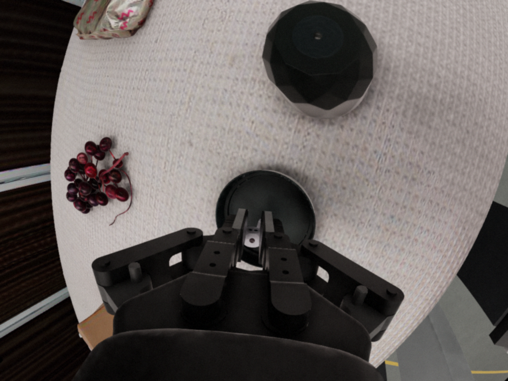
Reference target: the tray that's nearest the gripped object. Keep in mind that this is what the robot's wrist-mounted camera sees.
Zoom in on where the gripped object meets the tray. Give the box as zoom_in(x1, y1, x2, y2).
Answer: zoom_in(190, 140, 370, 320)
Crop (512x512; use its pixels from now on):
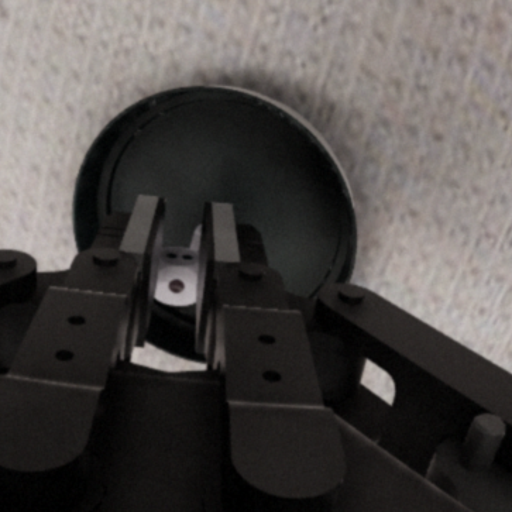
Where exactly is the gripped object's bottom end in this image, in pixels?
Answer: (178, 266)
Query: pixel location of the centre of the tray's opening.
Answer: (205, 236)
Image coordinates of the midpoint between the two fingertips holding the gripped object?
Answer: (180, 246)
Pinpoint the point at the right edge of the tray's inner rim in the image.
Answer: (351, 251)
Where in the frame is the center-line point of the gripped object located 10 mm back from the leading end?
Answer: (176, 283)
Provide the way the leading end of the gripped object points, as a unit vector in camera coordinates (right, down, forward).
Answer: [0.04, -0.28, 0.96]
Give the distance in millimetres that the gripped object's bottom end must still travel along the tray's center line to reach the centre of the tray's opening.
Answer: 5.7 mm
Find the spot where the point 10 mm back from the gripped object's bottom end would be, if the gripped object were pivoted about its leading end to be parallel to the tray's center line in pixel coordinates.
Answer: (166, 280)
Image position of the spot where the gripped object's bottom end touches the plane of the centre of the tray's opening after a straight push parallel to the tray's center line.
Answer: (185, 258)
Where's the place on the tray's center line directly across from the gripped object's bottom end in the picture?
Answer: (199, 243)
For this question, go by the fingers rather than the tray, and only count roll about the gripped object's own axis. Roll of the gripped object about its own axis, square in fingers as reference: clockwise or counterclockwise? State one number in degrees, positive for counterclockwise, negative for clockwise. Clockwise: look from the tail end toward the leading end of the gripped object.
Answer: 0
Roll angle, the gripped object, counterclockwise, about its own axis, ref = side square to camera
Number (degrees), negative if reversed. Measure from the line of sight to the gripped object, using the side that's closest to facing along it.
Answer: 0
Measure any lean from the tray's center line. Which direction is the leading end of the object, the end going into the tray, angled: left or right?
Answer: left
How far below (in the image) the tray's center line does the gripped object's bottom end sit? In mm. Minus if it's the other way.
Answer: 7.1
